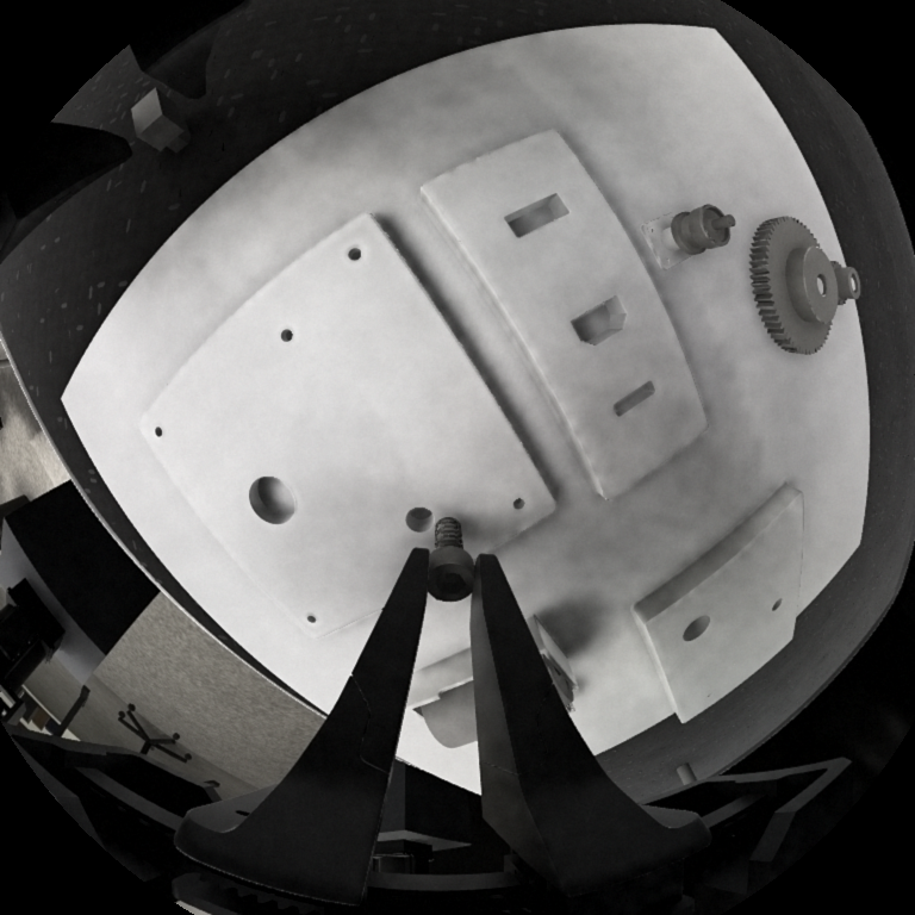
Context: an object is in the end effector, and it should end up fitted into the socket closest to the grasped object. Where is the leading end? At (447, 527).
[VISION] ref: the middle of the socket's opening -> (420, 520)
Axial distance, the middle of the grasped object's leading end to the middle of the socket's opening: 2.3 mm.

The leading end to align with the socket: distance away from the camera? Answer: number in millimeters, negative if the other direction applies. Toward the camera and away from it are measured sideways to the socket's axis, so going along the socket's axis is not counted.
-1.5
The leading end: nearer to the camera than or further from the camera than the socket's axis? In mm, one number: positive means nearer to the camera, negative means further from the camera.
-1.5
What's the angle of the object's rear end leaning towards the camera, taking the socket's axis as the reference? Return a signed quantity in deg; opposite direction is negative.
-1
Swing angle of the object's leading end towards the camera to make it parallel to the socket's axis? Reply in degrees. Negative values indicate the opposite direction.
-1
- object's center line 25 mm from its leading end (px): (450, 575)
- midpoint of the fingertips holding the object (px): (446, 558)
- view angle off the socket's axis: 27°
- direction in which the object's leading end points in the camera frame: [-0.05, -0.33, 0.94]
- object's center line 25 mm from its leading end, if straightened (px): (452, 573)
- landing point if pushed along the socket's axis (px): (447, 523)
